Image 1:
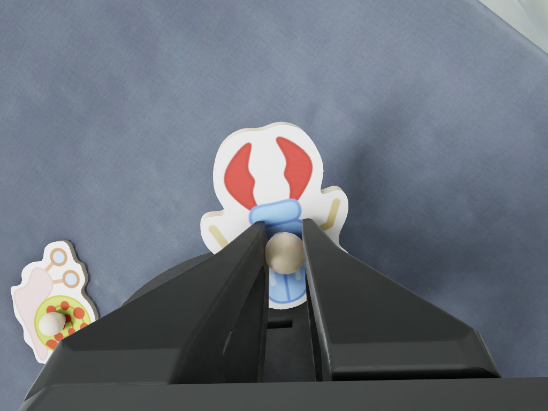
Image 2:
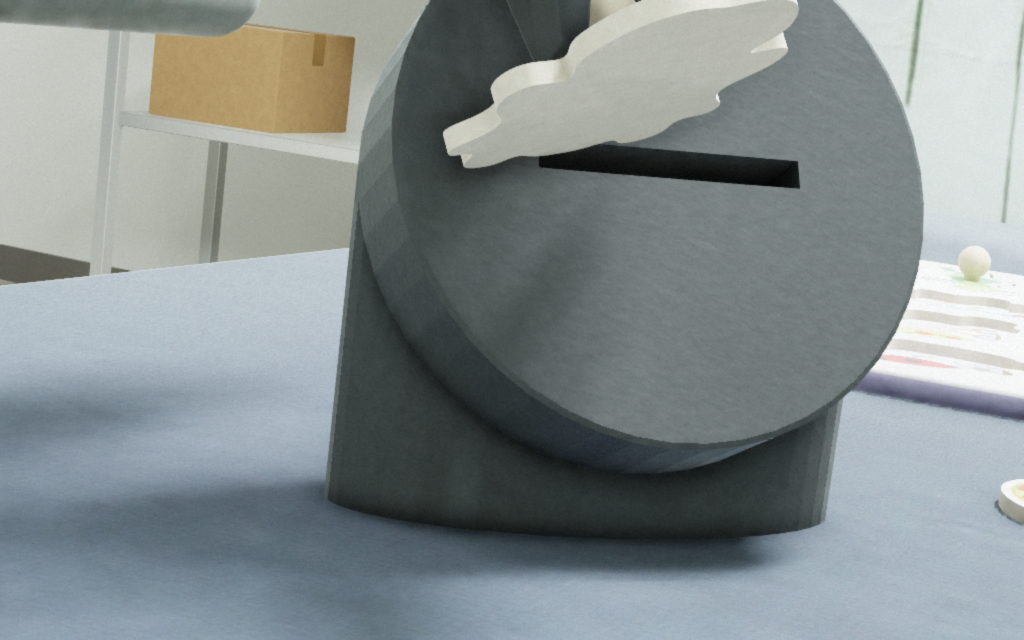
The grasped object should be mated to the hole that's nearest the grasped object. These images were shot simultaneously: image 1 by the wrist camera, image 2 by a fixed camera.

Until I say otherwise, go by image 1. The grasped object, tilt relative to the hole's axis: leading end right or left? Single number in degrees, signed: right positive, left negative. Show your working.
Leading end at [289, 305]
50 mm back along its center line: [269, 179]
If it were straight, that would be at [268, 182]
The difference has a component of 1.4 px right
At about 3.35 px/mm, that's 1.4 / 3.35 = 0.4 mm
Its back end leans asin(0.4 / 50) = 0° that way
=> 0
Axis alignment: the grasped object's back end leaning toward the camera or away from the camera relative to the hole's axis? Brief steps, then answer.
Leading end at [289, 305]
50 mm back along its center line: [269, 179]
If it were straight, that would be at [268, 182]
The difference has a component of 2.7 px away from the camera
At about 1.53 px/mm, that's 2.7 / 1.53 = 1.8 mm
Its back end leans asin(1.8 / 50) = 2° that way, so its leading end points toward the camera
=> Away
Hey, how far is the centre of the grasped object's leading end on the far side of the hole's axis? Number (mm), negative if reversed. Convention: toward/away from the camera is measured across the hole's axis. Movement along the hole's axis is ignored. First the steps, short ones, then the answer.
Image 1: leading end at [289, 305], hole at [226, 325]
Image 2: leading end at [554, 145], hole at [672, 164]
Let g be the gap along the axis, d the offset away from image 1's camera, and s the offset to the right in image 1
s ≈ 24.0 mm
In image 1 it looks -0.5 mm out along the axis: 0.71 g + 0.7 d - 0.08 s = -0.5
In image 2 it looks -14.7 mm across the axis (down is positive): 0.91 d - 0.41 s = -14.7
Solving: g = 7.3 mm, d = -5.3 mm
=> -5.3
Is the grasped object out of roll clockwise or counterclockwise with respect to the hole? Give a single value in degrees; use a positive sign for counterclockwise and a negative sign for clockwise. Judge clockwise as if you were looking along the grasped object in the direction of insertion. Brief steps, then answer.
Across its leading end, its midline runs from [242, 316] to [335, 295]
Matched to the hole, that would run from [243, 308] to [337, 302]
So it's rolled about 14° counterclockwise
=> +14
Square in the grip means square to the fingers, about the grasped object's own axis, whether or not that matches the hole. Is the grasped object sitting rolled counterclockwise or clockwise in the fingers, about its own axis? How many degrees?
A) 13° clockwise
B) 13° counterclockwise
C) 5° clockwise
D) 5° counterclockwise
B
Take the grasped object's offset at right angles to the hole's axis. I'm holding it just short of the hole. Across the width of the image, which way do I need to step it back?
To the left.
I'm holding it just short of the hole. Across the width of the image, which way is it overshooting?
To the right.
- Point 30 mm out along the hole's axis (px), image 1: [208, 262]
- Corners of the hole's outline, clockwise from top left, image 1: [164, 324], [292, 316], [292, 327], [160, 335]
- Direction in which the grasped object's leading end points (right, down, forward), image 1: [0.14, 0.87, 0.46]
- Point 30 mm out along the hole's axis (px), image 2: [748, 102]
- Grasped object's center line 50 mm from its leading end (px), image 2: [679, 38]
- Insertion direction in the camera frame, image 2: [-0.33, 0.25, 0.91]
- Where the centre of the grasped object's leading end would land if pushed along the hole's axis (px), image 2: [540, 158]
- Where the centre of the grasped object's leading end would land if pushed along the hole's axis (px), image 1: [291, 319]
